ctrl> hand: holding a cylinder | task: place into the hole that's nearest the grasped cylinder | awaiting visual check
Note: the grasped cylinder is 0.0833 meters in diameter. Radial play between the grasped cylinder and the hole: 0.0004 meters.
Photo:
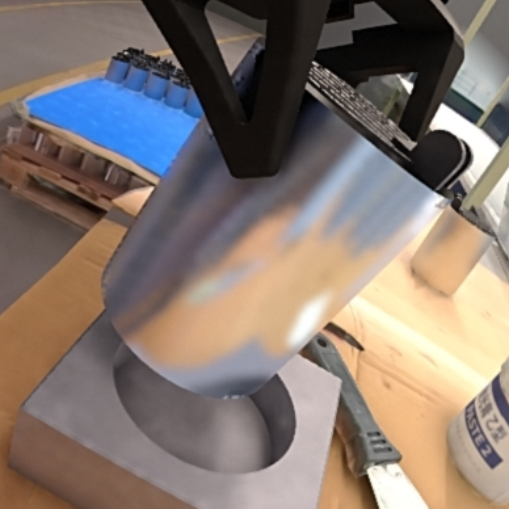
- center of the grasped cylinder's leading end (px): (191, 316)
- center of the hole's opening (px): (209, 389)
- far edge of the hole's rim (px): (234, 337)
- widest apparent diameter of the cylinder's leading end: 197 px
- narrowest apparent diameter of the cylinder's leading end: 115 px
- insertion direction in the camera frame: [-0.40, 0.65, 0.65]
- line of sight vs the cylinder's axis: 55°
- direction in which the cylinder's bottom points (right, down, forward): [-0.54, 0.57, 0.62]
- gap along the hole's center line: 18.6 mm
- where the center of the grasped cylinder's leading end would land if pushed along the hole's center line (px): (175, 346)
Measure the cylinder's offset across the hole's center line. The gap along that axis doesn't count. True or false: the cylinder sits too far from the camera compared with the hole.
True
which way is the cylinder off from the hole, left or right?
left
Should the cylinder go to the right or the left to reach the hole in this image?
The right
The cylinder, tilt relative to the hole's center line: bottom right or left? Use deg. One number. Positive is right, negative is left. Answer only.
-9
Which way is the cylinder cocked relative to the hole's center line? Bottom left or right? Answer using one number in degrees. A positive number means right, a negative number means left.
-9
